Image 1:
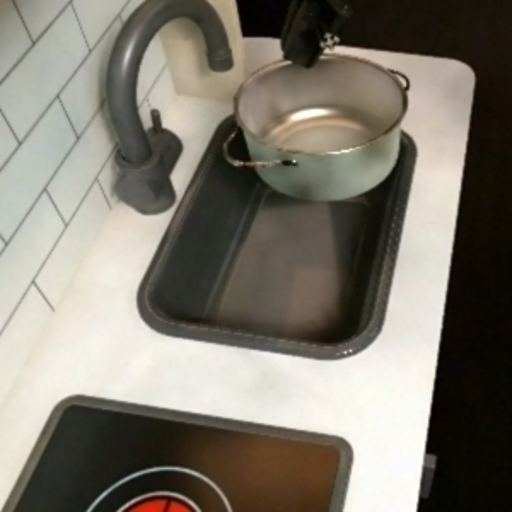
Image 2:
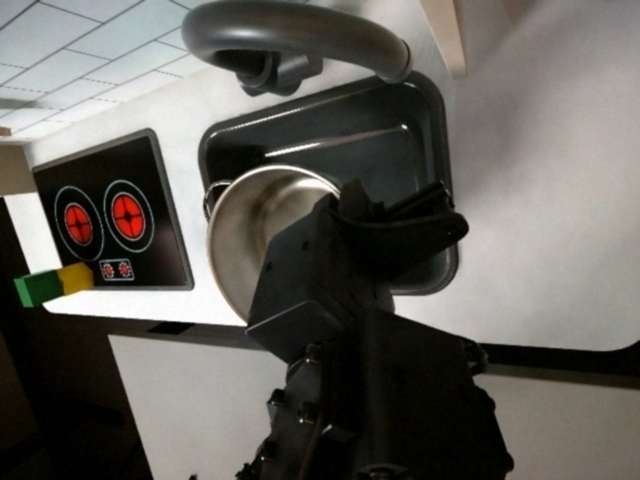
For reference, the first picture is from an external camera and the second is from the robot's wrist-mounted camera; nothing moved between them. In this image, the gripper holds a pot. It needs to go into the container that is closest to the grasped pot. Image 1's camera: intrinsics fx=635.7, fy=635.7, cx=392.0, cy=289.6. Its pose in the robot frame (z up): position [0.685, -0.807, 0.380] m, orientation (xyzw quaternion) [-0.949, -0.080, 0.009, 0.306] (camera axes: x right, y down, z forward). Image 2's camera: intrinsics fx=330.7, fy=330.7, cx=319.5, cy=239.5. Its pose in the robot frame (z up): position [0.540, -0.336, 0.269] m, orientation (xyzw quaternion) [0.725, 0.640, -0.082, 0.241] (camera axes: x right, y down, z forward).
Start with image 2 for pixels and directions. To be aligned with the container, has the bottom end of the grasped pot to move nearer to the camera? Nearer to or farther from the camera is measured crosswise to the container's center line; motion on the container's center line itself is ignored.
No
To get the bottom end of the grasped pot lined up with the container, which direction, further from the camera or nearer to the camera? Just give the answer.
Further
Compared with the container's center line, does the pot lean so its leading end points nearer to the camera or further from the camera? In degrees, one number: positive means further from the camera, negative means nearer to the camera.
4
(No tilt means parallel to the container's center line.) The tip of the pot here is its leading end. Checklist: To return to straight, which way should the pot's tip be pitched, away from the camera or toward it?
The tip should be pitched 4° toward the camera.
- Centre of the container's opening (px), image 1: (290, 212)
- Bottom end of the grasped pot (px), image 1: (326, 159)
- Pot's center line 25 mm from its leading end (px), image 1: (323, 131)
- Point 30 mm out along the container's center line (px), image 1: (286, 185)
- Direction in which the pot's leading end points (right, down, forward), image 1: [-0.02, 0.64, 0.77]
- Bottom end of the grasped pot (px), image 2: (313, 241)
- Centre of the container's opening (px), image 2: (308, 203)
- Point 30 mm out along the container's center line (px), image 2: (291, 209)
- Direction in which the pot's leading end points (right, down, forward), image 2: [0.37, -0.21, 0.90]
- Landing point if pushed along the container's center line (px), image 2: (334, 230)
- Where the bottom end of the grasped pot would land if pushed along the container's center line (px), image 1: (328, 197)
